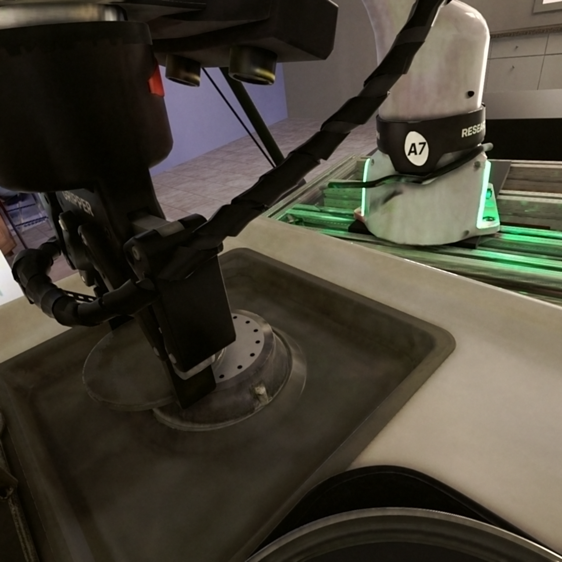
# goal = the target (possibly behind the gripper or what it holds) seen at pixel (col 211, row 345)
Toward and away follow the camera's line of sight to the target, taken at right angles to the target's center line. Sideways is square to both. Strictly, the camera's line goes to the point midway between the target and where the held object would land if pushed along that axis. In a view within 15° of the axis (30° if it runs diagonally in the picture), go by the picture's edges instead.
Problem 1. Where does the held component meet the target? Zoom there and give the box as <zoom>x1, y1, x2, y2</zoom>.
<zoom>0, 180, 340, 520</zoom>
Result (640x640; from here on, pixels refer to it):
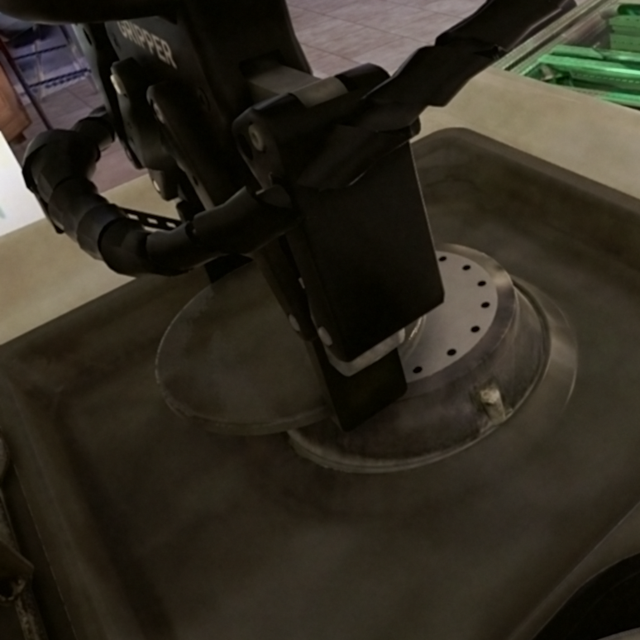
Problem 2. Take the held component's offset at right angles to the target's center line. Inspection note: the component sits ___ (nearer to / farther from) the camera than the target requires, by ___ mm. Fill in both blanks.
Nearer to, 2.3 mm
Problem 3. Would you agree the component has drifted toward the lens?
Yes
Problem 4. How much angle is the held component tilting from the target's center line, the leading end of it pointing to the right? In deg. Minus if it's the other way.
-2
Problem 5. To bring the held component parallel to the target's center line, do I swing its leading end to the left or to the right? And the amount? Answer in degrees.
2° right
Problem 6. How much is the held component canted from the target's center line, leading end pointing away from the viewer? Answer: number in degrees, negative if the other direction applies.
1
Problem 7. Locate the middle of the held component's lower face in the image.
[297, 330]
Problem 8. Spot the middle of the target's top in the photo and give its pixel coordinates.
[398, 311]
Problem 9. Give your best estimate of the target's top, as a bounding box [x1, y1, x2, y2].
[296, 251, 497, 386]
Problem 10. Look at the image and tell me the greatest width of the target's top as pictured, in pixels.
206
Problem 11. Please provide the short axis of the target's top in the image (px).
127
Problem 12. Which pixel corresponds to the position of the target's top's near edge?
[427, 376]
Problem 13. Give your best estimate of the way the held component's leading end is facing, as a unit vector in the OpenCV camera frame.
[0.09, 0.84, 0.53]
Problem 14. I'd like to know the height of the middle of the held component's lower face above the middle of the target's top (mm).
8.9
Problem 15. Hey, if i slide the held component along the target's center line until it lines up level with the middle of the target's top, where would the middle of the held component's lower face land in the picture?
[305, 350]
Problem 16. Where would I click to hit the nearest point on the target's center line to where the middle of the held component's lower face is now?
[392, 291]
